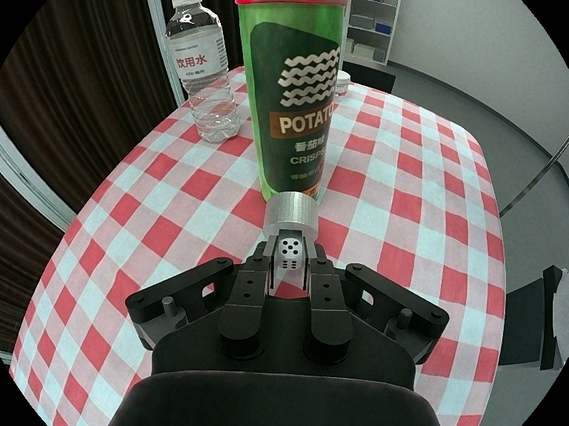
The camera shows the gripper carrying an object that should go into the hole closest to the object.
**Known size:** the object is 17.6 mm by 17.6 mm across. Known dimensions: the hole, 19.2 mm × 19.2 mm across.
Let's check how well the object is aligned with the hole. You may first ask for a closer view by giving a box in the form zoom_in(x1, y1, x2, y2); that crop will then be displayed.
zoom_in(240, 190, 340, 290)
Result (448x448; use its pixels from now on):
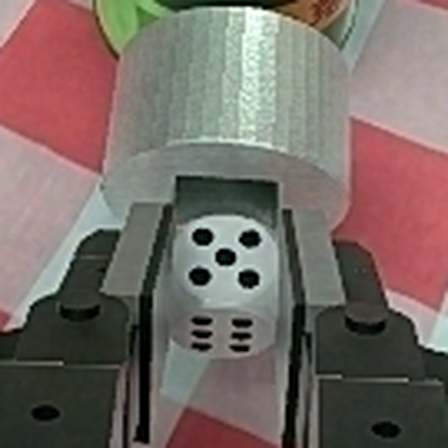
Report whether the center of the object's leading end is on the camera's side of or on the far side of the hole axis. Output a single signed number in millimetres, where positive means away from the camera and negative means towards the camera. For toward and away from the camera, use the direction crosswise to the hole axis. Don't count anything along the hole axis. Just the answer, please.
-1.7
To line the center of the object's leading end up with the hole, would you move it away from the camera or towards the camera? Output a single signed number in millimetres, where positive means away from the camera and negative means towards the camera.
1.7
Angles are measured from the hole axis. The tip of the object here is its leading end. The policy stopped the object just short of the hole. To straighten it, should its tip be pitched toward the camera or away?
Its tip should be pitched toward the camera.
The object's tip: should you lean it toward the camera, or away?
toward
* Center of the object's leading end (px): (226, 242)
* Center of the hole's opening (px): (224, 204)
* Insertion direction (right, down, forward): [0.07, -0.84, 0.53]
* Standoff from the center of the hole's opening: 8.0 mm
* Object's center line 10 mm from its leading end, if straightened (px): (222, 298)
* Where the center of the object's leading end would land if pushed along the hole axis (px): (229, 199)
